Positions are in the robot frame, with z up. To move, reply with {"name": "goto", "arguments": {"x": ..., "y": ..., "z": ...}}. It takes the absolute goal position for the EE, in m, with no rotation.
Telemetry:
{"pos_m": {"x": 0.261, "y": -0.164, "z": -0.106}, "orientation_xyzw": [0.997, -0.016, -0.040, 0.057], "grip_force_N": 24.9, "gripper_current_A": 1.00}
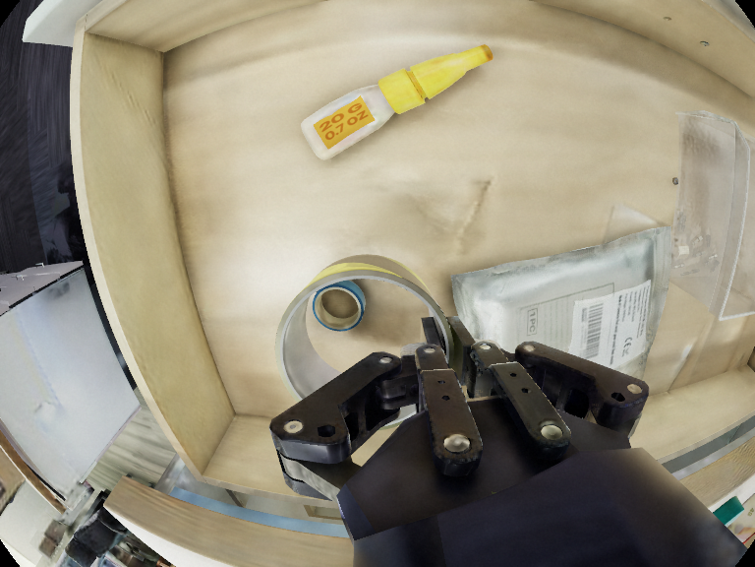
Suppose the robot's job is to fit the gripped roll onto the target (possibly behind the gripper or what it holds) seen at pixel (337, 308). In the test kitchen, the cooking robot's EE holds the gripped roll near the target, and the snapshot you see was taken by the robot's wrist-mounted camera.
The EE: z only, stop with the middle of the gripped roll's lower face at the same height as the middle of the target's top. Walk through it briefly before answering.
Now at {"x": 0.261, "y": -0.164, "z": -0.106}
Move by {"x": 0.000, "y": 0.000, "z": -0.010}
x: 0.261 + 0.000 = 0.261
y: -0.164 + 0.000 = -0.164
z: -0.106 - 0.010 = -0.116
Final answer: {"name": "goto", "arguments": {"x": 0.261, "y": -0.164, "z": -0.116}}
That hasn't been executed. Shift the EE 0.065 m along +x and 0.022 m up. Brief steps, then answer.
Now at {"x": 0.261, "y": -0.164, "z": -0.106}
Move by {"x": 0.065, "y": 0.000, "z": 0.022}
x: 0.261 + 0.065 = 0.326
y: -0.164 + 0.000 = -0.164
z: -0.106 + 0.022 = -0.084
Final answer: {"name": "goto", "arguments": {"x": 0.326, "y": -0.164, "z": -0.084}}
